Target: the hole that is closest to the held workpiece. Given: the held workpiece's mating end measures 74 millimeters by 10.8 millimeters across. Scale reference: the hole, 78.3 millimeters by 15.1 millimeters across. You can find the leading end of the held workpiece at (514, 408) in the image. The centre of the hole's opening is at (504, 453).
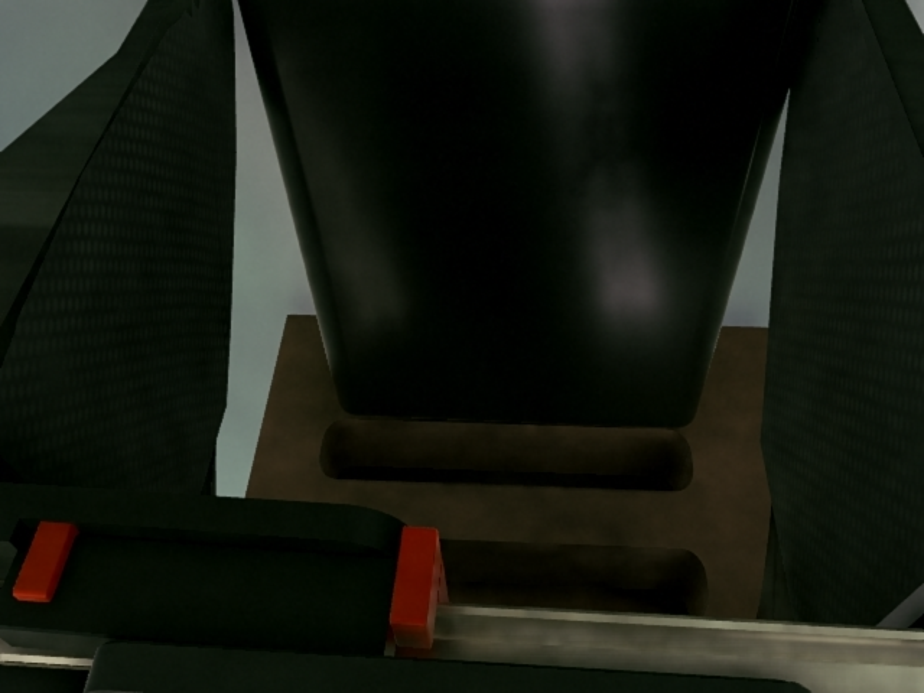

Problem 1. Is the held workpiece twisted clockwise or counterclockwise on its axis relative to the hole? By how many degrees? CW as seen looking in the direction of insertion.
1.1 deg clockwise

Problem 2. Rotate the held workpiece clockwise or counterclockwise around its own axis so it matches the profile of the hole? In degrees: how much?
1.1 deg counterclockwise

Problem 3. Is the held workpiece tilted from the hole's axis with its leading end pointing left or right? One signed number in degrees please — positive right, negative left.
+0.9

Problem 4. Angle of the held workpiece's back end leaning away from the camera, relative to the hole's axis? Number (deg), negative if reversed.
-0.1

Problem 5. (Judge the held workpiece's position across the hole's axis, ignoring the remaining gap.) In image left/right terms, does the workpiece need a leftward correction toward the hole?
Yes

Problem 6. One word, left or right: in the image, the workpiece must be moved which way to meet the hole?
left

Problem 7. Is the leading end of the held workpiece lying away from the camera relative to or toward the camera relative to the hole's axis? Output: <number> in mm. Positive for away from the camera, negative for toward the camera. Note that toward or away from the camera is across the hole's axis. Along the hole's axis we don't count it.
+7.5

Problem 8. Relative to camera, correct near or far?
Near

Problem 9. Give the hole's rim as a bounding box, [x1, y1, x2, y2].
[315, 418, 696, 492]

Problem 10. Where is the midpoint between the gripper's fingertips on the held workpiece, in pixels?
(517, 40)

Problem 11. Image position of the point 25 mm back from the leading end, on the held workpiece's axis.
(515, 332)

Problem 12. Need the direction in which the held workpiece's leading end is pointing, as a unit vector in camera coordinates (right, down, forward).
[0.04, 0.63, 0.78]

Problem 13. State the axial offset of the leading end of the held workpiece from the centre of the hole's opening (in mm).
6.2

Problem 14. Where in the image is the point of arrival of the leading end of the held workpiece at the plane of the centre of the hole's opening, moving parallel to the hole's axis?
(513, 424)

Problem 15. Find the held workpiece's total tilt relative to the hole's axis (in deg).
0.9
